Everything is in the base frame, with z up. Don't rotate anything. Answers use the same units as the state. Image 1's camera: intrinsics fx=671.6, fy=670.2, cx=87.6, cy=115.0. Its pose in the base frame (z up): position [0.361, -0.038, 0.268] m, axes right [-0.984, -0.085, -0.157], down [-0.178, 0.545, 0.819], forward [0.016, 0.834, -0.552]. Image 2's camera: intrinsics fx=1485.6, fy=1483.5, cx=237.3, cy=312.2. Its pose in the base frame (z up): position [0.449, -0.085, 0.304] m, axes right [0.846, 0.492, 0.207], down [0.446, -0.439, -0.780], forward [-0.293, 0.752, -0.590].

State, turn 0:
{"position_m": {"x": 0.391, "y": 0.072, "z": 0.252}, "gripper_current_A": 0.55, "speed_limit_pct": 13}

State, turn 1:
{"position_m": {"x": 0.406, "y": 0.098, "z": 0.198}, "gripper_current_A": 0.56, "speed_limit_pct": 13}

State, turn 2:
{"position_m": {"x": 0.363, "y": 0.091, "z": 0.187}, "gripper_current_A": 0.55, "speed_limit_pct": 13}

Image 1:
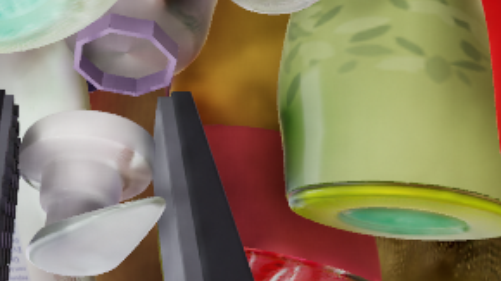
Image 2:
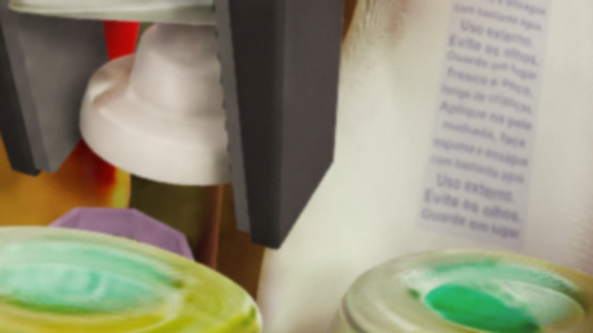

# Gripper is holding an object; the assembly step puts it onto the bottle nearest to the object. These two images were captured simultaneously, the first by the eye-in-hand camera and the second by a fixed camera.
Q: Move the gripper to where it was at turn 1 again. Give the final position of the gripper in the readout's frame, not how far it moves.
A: {"x": 0.406, "y": 0.098, "z": 0.198}
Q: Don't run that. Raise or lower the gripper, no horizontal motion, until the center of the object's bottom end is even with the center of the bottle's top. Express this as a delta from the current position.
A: {"x": 0.000, "y": 0.000, "z": -0.023}
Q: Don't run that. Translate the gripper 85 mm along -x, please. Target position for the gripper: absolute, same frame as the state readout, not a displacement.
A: {"x": 0.278, "y": 0.091, "z": 0.187}
